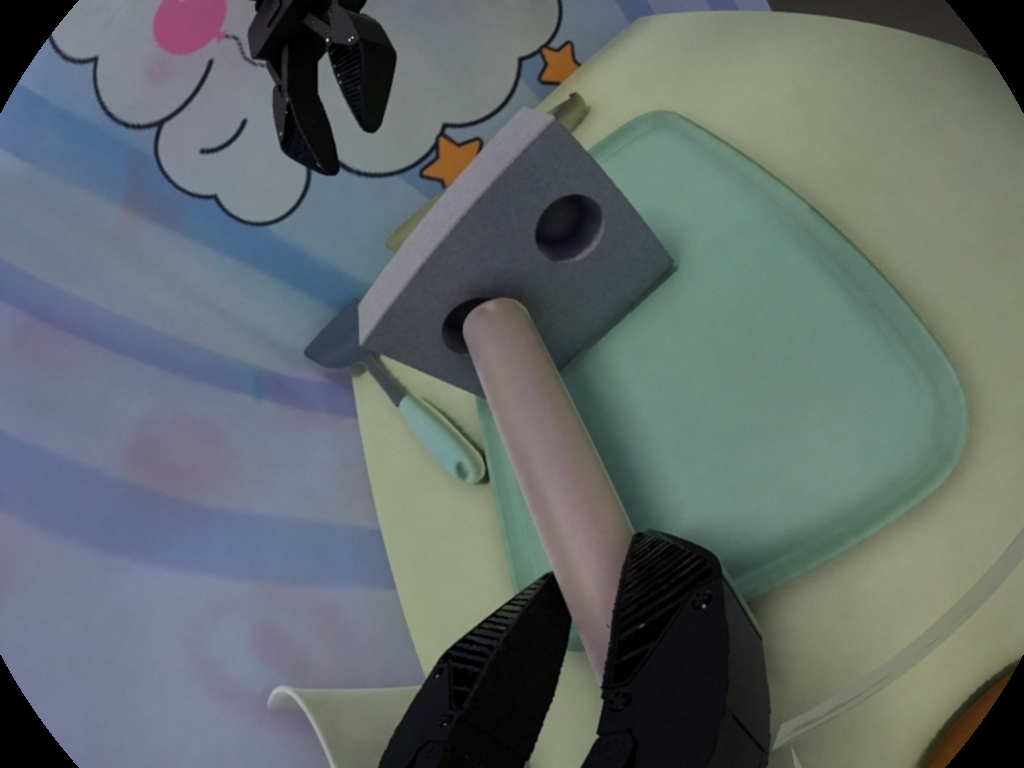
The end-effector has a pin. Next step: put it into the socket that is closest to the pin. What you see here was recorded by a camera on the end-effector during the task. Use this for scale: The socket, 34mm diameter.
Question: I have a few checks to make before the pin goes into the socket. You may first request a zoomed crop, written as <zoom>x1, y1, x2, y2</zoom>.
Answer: <zoom>240, 190, 630, 580</zoom>
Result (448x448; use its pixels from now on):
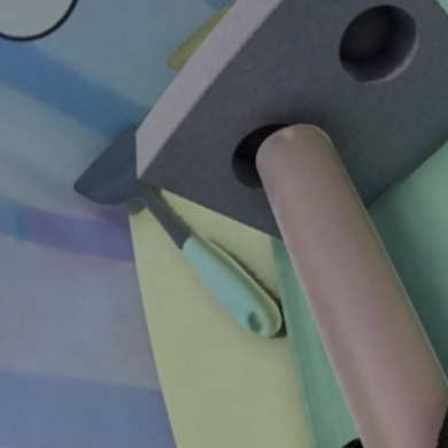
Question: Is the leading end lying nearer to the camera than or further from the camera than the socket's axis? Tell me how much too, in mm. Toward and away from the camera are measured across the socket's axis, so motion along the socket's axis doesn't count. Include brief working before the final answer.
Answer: Leading end at (292, 149), socket at (273, 159)
Gap along the axis ≈ 4.0 mm
Pushed straight in, it lands at (289, 143)
Its miss has a component of 7.0 px nearer to the camera
Scale that way ≈ 1.94 px/mm
Offset = 7.0 / 1.94 = 3.6 mm
=> nearer, 3.6 mm
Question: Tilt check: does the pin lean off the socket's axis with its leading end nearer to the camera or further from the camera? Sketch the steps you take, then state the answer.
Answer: If it were straight, the pin would be seen about 39° from end-on
It's seen about 51° from end-on
Its tail end leans 51 - 39 = 12° further from the camera, so its leading end points nearer to the camera
=> nearer
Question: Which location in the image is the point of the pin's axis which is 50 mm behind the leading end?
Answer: (338, 256)
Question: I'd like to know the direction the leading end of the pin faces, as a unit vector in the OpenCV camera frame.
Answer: [-0.33, -0.80, 0.50]
